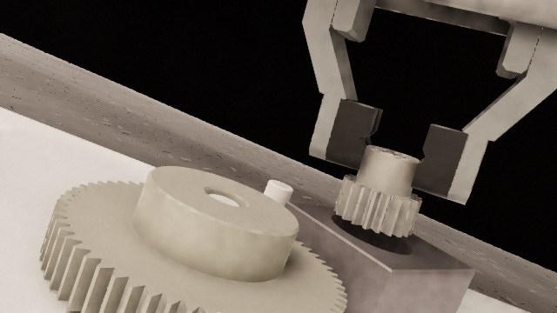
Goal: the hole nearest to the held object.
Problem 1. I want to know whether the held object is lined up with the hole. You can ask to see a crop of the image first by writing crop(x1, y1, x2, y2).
crop(300, 90, 490, 280)
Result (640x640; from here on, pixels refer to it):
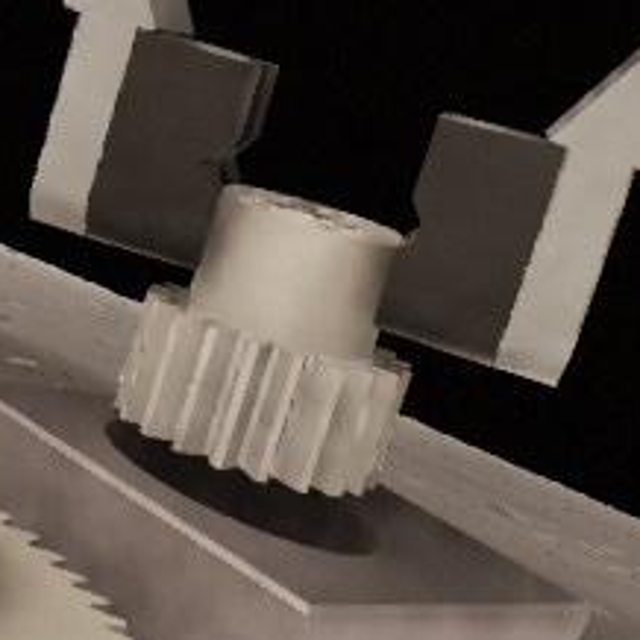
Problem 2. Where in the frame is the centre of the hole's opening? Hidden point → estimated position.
[240, 483]
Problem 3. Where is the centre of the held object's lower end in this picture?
[242, 441]
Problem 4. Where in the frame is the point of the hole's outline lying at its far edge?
[252, 455]
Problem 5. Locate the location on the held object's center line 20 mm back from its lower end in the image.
[312, 217]
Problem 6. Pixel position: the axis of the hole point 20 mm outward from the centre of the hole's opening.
[335, 263]
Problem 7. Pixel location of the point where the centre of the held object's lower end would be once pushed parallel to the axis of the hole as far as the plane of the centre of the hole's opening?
[229, 471]
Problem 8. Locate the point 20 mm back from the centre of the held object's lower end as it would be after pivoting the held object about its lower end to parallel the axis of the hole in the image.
[334, 224]
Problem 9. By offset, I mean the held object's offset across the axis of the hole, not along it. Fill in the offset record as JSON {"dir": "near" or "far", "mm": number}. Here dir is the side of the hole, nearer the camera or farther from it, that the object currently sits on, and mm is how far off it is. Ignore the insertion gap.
{"dir": "far", "mm": 2.6}
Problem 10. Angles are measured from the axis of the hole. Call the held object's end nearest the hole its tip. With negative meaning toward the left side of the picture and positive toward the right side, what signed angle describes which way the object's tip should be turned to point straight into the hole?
-5°
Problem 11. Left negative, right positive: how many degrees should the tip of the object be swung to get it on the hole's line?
-5°
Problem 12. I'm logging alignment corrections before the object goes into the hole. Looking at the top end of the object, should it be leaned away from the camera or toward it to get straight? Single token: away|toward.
away
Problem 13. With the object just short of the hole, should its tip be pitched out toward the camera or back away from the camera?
Out toward the camera
